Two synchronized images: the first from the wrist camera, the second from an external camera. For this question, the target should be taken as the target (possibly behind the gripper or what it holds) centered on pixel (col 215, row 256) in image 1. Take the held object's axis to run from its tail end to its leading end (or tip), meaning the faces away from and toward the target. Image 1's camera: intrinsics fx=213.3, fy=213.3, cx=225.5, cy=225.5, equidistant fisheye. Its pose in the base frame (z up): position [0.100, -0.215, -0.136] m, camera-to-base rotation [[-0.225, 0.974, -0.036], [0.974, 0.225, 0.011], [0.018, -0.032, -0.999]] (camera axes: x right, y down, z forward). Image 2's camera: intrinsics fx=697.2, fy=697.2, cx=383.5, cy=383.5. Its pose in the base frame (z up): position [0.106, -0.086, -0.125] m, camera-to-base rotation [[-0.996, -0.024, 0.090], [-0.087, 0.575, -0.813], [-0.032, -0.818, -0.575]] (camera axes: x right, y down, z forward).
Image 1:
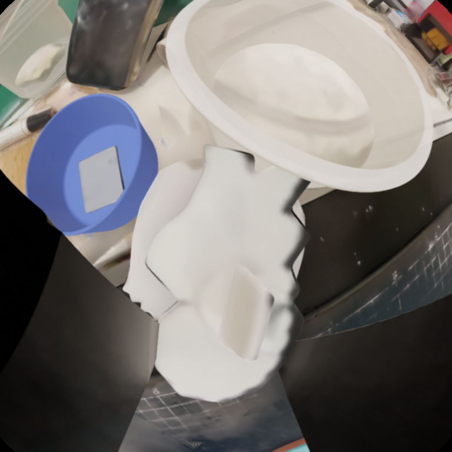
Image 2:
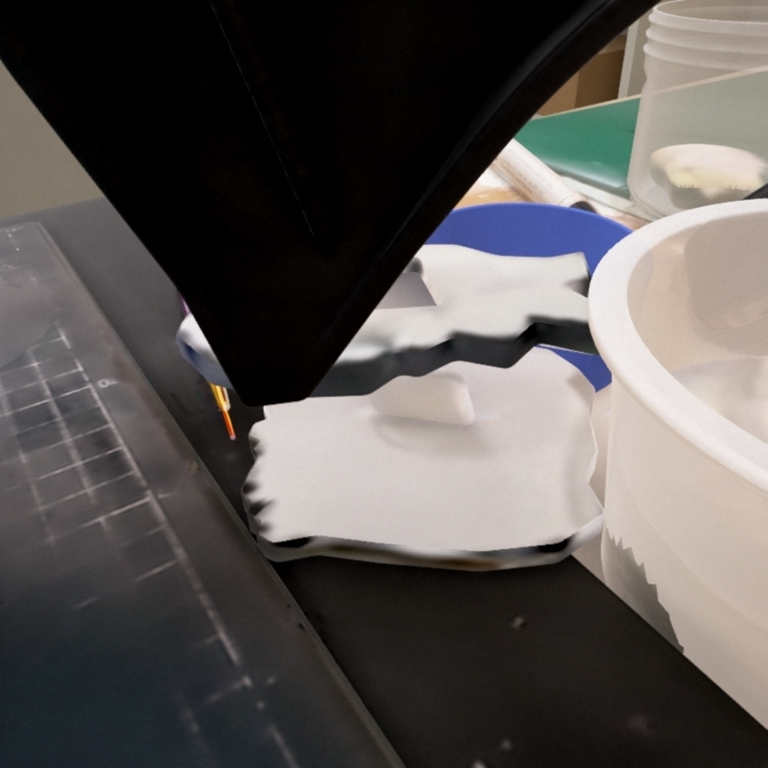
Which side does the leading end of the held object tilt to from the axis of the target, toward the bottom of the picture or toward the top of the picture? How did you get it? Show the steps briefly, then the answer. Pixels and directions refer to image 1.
Leading end at (227, 296)
10 mm back along its center line: (229, 311)
If it were straight, that would be at (228, 308)
The difference has a component of 3.3 px toward the bottom of the picture
At about 3.67 px/mm, that's 3.3 / 3.67 = 0.9 mm
Its tail end leans asin(0.9 / 10) = 5° that way, so its leading end points toward the top of the picture
=> Up
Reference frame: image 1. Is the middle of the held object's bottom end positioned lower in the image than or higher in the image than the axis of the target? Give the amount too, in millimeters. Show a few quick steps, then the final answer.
Leading end at (227, 296), target at (215, 256)
Gap along the axis ≈ 30.5 mm
Pushed straight on, it lands at (225, 275)
Its miss has a component of 19.6 px toward the bottom of the picture
Scale that way ≈ 2.28 px/mm
Offset = 19.6 / 2.28 = 8.6 mm
=> Lower, 8.6 mm
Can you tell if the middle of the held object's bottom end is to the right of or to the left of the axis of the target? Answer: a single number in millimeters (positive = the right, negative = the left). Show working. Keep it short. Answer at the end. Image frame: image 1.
Leading end at (227, 296), target at (215, 256)
Gap along the axis ≈ 30.5 mm
Pushed straight on, it lands at (225, 275)
Its miss has a component of 10.3 px to the right
Scale that way ≈ 2.32 px/mm
Offset = 10.3 / 2.32 = 4.4 mm
=> 4.4
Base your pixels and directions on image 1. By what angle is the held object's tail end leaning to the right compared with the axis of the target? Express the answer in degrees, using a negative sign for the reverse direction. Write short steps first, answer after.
Leading end at (227, 296)
10 mm back along its center line: (229, 311)
If it were straight, that would be at (228, 308)
The difference has a component of 0.8 px to the right
At about 4.02 px/mm, that's 0.8 / 4.02 = 0.2 mm
Its tail end leans asin(0.2 / 10) = 1° that way, so its leading end points to the left
=> 1
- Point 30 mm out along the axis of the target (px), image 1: (212, 267)
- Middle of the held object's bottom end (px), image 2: (389, 322)
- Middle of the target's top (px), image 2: (426, 422)
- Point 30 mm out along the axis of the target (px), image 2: (426, 310)
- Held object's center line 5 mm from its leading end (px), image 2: (386, 301)
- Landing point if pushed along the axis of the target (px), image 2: (393, 438)
